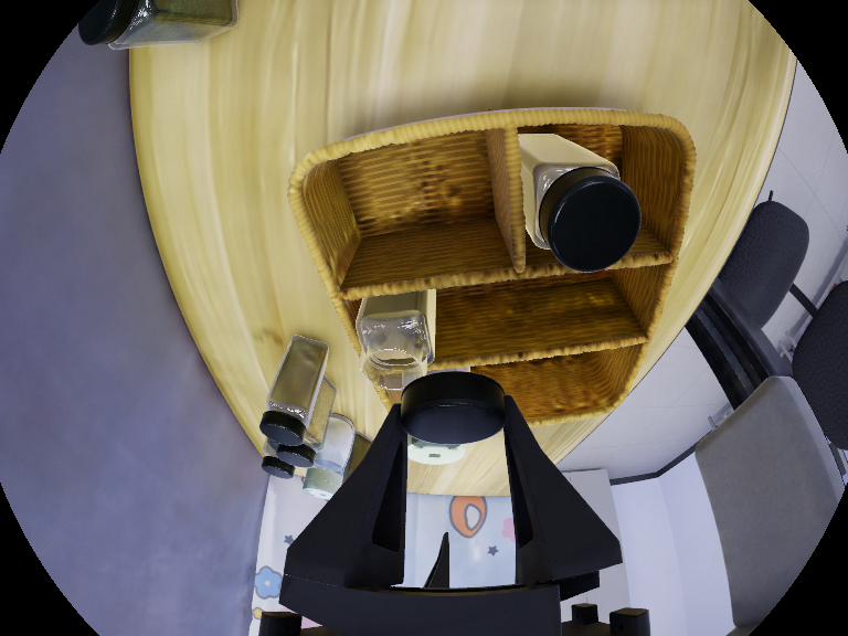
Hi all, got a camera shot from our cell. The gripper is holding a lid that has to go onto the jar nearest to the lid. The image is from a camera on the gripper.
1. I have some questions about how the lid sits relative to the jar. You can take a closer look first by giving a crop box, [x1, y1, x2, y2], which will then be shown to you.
[320, 190, 640, 510]
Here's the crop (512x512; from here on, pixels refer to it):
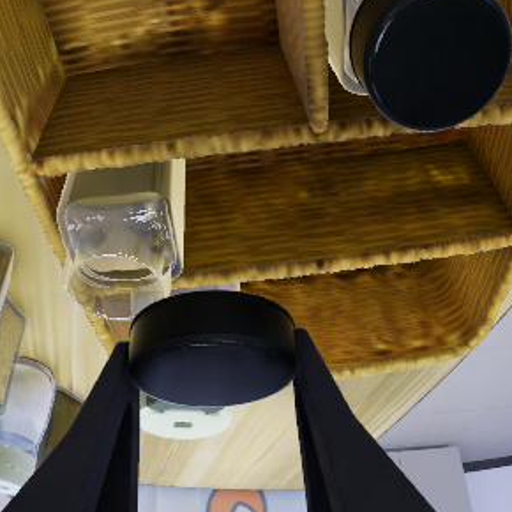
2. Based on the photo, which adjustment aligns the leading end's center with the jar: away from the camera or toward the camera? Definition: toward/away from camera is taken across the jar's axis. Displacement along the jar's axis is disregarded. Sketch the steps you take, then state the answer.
Leading end at (212, 334), jar at (115, 290)
Gap along the axis ≈ 32.3 mm
Pushed straight on, it lands at (209, 246)
Its miss has a component of 49.9 px toward the camera
Scale that way ≈ 2.04 px/mm
Offset = 49.9 / 2.04 = 24.5 mm
Answer: Away
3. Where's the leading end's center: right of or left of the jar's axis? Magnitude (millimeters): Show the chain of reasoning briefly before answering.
Leading end at (212, 334), jar at (115, 290)
Gap along the axis ≈ 32.3 mm
Pushed straight on, it lands at (209, 246)
Its miss has a component of 91.8 px right
Scale that way ≈ 3.1 px/mm
Offset = 91.8 / 3.1 = 29.6 mm
Answer: Right, 29.6 mm
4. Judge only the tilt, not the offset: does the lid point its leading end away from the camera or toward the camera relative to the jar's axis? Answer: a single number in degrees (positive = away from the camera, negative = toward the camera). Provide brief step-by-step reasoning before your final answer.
If it were straight, the lid would be seen about 56° from end-on
It's seen about 62° from end-on
Its back end leans 62 - 56 = 6° away from the camera, so its leading end points toward the camera
Answer: -6
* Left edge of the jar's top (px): (60, 285)
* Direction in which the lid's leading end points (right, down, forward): [0.03, -0.73, 0.68]
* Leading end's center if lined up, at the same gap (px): (104, 372)
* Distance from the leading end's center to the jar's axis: 38.4 mm
